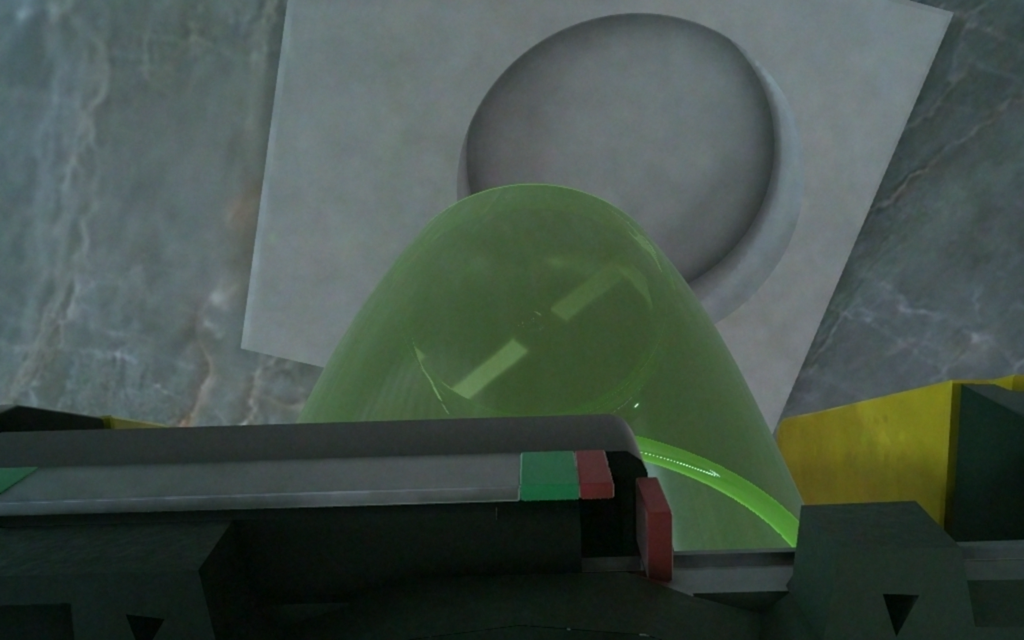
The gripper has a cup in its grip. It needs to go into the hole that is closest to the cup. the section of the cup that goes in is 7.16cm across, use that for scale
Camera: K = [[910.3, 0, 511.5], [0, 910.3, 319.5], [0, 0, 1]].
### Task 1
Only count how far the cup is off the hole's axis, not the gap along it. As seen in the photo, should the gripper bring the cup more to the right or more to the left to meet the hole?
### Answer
It should bring it more to the right.

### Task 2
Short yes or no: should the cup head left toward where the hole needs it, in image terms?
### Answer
No

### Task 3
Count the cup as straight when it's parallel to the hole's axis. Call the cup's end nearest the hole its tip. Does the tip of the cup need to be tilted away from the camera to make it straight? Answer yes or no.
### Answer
yes

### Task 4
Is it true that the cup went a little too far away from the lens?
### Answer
Yes
